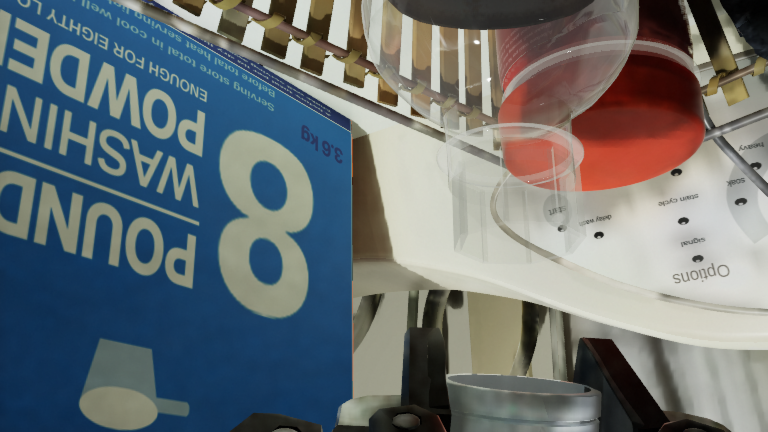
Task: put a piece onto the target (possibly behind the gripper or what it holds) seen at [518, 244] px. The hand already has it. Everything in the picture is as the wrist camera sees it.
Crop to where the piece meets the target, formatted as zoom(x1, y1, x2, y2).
zoom(360, 62, 730, 432)
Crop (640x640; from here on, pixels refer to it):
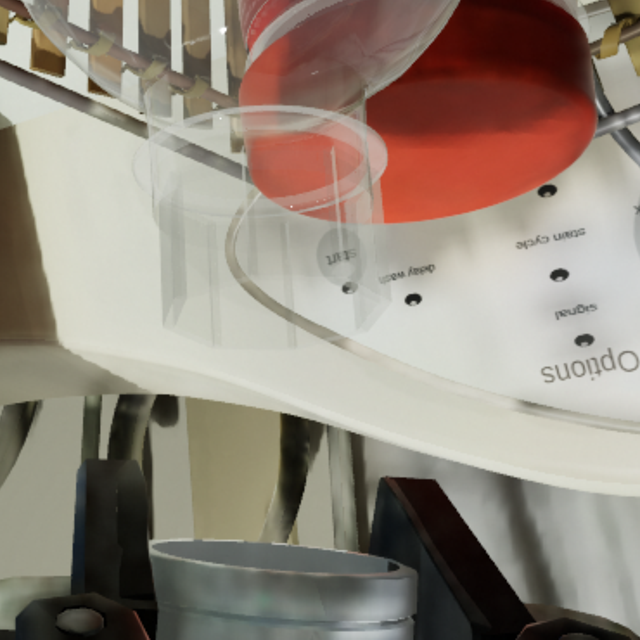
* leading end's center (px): (273, 555)
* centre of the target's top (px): (273, 315)
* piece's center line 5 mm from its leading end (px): (270, 601)
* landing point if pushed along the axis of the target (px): (258, 323)
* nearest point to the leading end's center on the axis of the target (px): (289, 550)

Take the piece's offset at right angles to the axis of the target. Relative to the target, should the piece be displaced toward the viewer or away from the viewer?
Toward the viewer

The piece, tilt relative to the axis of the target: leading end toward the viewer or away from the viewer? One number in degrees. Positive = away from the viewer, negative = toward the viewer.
-15.9

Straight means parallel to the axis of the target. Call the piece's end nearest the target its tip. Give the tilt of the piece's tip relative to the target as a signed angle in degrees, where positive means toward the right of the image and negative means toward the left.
+6.8°

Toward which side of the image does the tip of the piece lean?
Right
